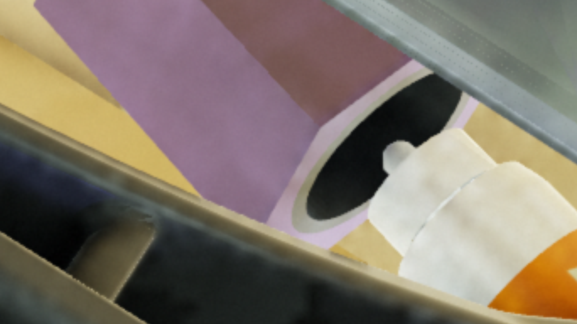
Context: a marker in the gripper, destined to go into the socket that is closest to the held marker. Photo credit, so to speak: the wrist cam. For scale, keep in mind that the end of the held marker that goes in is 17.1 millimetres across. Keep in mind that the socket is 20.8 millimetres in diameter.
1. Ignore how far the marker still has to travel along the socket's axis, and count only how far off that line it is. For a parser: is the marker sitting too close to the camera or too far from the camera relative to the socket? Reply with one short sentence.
It is too close to the camera.
